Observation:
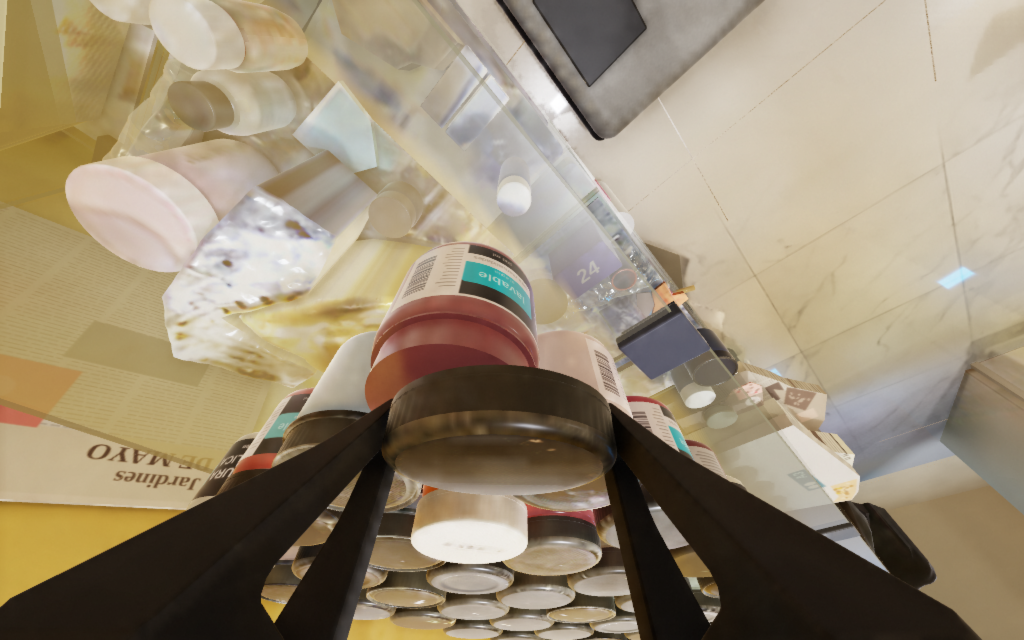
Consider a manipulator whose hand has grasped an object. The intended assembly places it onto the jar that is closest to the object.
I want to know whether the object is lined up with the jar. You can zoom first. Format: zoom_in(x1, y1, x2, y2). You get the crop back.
zoom_in(350, 160, 830, 640)
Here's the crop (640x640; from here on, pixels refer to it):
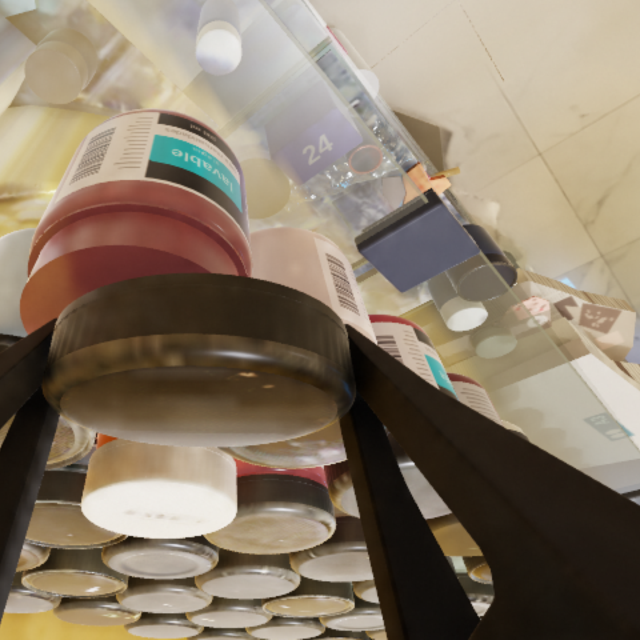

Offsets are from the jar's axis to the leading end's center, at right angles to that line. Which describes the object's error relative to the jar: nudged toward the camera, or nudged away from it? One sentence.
It's nudged toward the camera.

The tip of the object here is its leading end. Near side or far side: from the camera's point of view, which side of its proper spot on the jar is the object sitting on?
Near side

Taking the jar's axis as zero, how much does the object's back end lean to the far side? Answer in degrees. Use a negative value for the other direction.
12

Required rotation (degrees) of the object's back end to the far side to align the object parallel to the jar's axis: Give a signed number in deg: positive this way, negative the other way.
-12

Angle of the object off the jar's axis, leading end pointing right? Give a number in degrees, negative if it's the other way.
-1
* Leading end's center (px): x=201, y=348
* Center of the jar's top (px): x=133, y=326
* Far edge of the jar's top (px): x=130, y=386
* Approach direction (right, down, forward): [0.00, -0.61, 0.79]
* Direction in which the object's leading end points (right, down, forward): [0.01, -0.77, 0.64]
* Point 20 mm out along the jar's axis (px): x=120, y=394
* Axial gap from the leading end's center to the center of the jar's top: 1.26 cm
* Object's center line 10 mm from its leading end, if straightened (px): x=200, y=386
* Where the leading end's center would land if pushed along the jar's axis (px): x=203, y=308
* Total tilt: 12°
